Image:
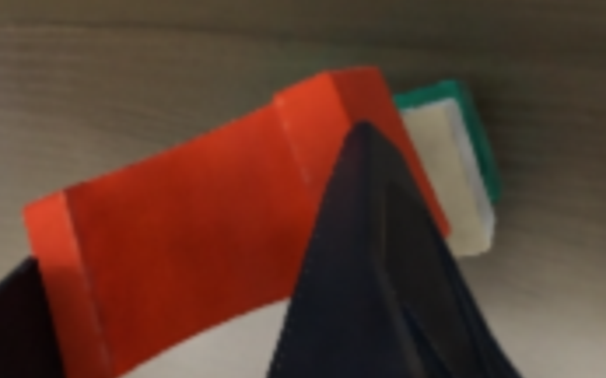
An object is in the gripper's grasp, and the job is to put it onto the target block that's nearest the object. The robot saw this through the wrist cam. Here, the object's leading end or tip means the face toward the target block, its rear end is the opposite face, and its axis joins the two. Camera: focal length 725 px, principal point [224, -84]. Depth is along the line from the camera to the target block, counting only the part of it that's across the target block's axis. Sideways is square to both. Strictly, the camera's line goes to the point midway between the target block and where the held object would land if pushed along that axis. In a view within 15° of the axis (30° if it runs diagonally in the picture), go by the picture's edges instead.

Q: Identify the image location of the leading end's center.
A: [265, 202]
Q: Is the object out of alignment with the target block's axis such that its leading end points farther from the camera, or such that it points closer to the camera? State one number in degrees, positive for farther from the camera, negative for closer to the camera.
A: -4.2
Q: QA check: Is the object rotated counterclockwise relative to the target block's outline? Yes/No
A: Yes
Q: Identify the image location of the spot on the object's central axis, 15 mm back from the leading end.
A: [230, 218]
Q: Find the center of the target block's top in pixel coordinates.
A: [323, 206]
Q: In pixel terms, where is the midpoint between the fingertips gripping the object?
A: [195, 207]
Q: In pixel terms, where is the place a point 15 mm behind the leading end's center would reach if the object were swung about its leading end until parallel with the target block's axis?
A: [235, 215]
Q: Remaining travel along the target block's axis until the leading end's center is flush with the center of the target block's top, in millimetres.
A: 25.9 mm
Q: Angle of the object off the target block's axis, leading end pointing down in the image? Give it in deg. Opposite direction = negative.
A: -0.1
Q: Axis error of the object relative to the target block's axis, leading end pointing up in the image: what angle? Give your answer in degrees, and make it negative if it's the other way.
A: +0.1
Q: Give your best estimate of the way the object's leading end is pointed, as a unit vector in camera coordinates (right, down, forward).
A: [0.44, 0.17, 0.88]
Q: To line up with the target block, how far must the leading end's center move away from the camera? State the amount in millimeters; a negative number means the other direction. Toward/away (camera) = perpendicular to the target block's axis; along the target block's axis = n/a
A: -1.8
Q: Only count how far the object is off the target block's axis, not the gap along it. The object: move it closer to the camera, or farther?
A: Closer
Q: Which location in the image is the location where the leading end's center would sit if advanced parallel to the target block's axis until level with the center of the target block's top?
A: [305, 185]
